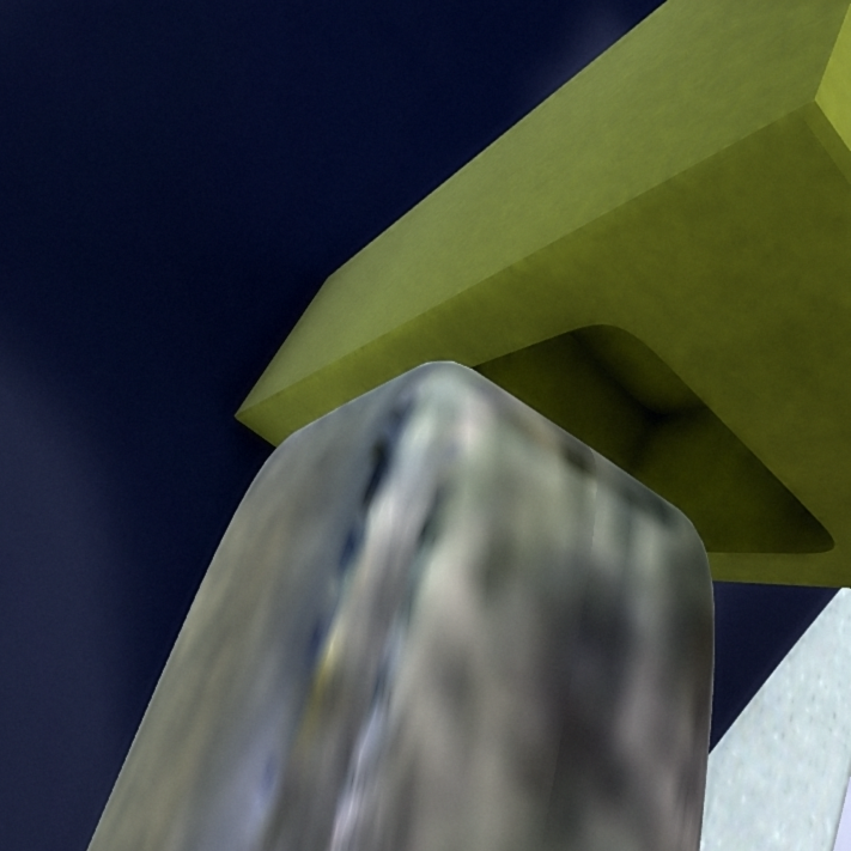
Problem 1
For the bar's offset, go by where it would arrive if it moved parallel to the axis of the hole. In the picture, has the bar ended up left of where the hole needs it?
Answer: Yes
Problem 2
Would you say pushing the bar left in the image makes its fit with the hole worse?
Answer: Yes
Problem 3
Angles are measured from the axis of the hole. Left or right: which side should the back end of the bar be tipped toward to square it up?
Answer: Left
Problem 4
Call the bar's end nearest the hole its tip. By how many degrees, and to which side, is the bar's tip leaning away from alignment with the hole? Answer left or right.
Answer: 10 degrees, left
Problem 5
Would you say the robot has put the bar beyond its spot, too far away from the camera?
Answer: No
